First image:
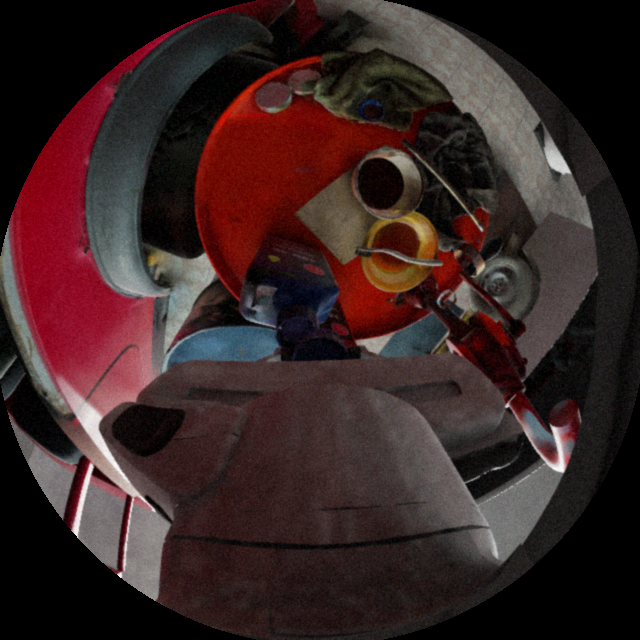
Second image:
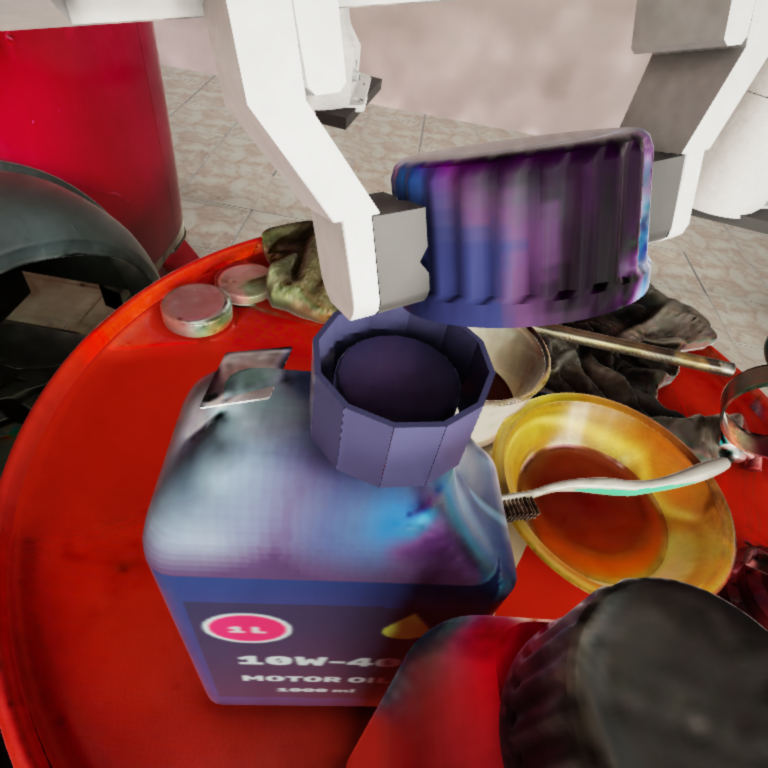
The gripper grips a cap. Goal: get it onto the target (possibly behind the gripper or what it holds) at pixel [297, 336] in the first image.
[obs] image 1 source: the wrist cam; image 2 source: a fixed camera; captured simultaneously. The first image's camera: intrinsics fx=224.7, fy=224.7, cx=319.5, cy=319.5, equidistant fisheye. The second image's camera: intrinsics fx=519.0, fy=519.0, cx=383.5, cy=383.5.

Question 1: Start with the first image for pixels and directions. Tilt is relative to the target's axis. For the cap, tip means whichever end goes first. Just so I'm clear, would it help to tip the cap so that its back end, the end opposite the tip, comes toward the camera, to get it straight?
No

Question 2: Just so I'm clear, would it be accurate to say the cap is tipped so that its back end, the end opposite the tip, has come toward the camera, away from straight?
Yes

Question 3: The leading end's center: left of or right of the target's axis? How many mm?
Right, 18.4 mm

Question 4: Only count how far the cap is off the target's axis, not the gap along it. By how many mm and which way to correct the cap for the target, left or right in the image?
18.4 mm left

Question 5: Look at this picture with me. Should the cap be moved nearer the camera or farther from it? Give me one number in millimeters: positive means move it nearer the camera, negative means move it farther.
+7.6 mm

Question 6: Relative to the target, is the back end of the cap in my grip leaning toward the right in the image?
No

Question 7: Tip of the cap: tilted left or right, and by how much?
Right by 4°
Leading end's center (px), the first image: x=320, y=355
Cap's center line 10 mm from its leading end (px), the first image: x=320, y=359
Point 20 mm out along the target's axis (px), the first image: x=298, y=350
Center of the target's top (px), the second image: x=404, y=356
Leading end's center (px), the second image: x=516, y=284
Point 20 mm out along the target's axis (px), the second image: x=420, y=285
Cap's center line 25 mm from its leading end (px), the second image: x=514, y=152
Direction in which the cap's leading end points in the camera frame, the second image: [0.13, 0.89, 0.44]
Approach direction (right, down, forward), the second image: [-0.14, 0.68, 0.72]
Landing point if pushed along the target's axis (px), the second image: x=487, y=360
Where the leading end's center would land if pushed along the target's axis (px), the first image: x=318, y=339
